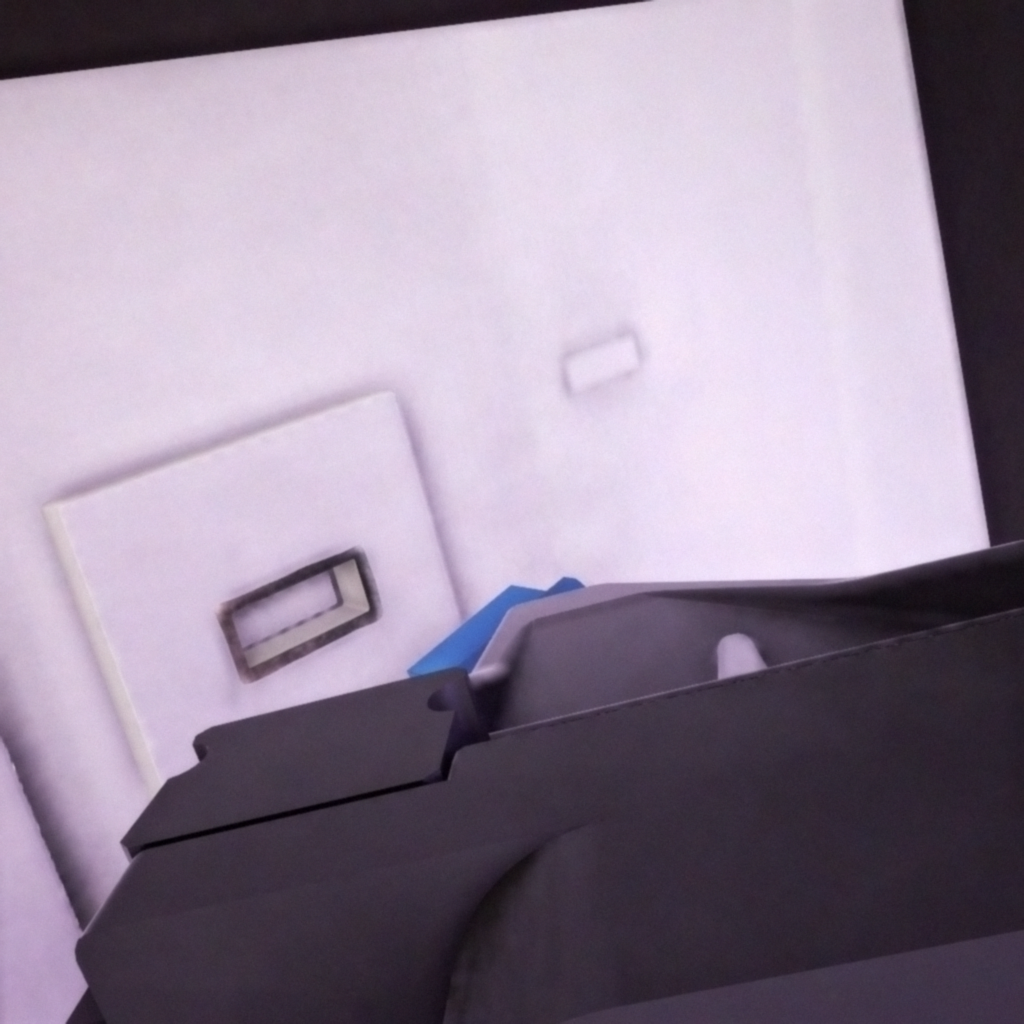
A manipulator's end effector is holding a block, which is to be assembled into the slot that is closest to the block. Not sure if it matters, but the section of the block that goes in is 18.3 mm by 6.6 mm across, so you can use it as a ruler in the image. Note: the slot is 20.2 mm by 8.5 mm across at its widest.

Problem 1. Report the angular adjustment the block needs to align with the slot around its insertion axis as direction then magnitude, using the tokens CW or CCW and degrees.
CW 11.4
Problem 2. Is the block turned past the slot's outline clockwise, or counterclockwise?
counterclockwise
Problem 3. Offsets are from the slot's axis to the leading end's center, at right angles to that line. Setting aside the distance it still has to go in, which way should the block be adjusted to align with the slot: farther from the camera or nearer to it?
Nearer
